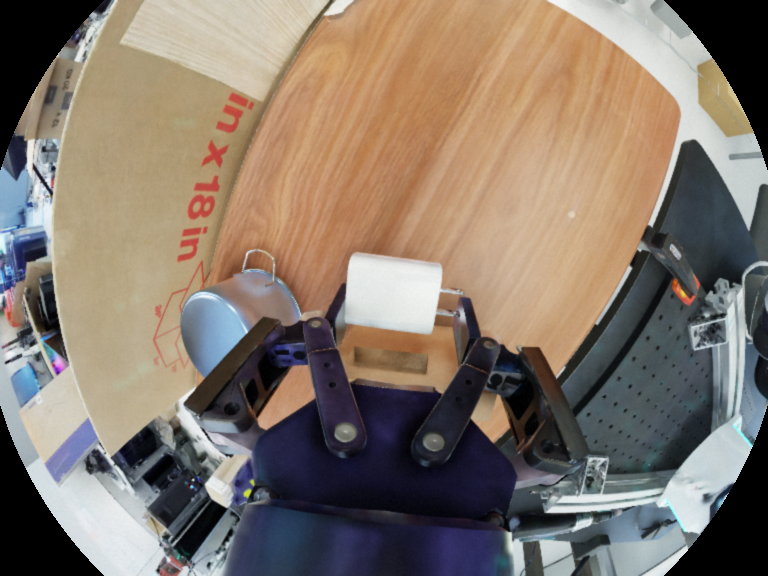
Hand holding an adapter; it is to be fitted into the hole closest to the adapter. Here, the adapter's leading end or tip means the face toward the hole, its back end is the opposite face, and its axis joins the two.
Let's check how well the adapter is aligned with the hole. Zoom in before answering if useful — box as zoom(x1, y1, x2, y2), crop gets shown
zoom(230, 190, 440, 400)
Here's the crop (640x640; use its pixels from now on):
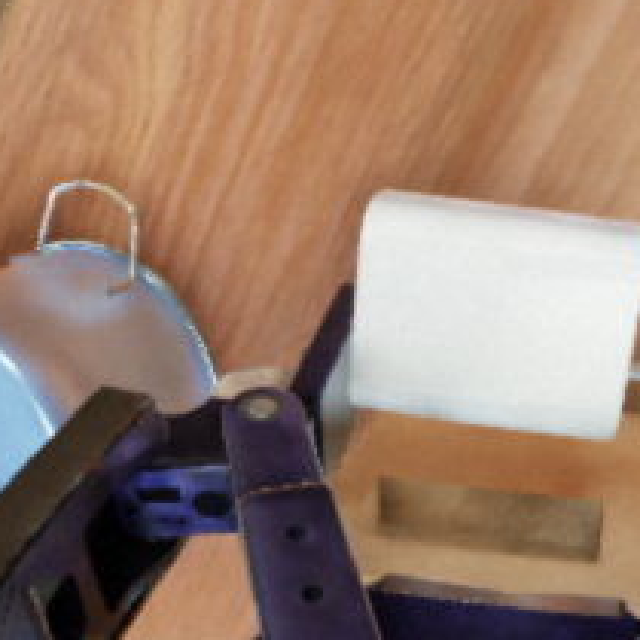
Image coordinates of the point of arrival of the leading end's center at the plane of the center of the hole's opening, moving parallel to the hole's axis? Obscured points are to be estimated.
(478, 522)
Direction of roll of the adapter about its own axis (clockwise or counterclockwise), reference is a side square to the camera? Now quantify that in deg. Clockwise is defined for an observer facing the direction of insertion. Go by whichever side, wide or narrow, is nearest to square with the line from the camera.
clockwise, 1 degree
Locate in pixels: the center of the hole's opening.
(480, 517)
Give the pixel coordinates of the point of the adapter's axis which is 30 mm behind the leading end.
(502, 257)
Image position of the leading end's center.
(482, 414)
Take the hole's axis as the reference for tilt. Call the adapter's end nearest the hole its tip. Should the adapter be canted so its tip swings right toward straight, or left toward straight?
Right
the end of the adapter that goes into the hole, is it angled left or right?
left
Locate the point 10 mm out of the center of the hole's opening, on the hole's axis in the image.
(481, 473)
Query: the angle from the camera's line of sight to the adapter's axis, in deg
67 degrees
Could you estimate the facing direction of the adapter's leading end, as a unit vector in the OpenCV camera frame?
[-0.11, 0.96, 0.27]
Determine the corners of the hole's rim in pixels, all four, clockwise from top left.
(379, 476), (605, 500), (599, 563), (343, 532)
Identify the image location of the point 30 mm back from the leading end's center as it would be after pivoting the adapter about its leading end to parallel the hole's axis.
(487, 256)
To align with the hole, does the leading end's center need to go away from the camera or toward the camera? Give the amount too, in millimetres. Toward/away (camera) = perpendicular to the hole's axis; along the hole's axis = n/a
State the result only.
away, 2.0 mm
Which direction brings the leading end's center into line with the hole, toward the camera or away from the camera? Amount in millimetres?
away, 2.0 mm
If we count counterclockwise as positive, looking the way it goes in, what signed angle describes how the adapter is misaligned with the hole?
6°
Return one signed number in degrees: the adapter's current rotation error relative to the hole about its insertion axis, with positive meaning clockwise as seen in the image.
-6
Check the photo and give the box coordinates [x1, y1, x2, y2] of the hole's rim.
[343, 476, 605, 563]
